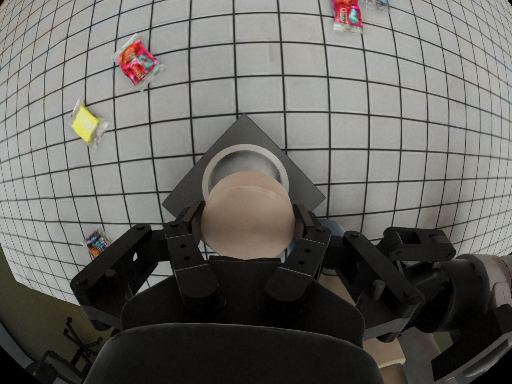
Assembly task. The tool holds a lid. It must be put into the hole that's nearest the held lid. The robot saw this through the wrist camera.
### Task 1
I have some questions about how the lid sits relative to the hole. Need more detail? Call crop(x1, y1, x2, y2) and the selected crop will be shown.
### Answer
crop(150, 110, 330, 290)
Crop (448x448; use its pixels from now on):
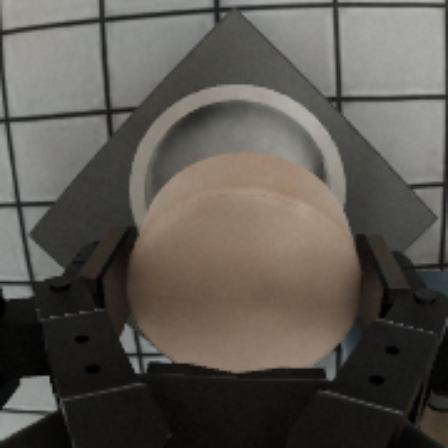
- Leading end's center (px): [245, 249]
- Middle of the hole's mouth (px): [236, 194]
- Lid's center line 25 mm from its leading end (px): [243, 299]
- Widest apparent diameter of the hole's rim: 187 px
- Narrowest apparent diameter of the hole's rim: 180 px
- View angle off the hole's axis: 15°
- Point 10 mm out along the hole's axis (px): [235, 202]
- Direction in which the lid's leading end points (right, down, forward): [0.00, -0.45, 0.89]
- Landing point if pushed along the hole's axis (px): [247, 219]
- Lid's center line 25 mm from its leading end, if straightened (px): [244, 283]
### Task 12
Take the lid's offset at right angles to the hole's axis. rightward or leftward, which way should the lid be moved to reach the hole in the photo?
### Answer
leftward
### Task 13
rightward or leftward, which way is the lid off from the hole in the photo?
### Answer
rightward
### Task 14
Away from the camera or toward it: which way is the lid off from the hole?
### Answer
away
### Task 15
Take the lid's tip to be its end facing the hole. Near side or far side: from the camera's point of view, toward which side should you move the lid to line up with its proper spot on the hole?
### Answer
Near side
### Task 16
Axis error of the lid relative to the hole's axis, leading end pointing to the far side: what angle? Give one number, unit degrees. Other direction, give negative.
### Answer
-11
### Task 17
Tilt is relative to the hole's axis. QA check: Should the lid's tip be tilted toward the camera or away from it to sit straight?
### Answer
The tip should be tilted 11° away from the camera.
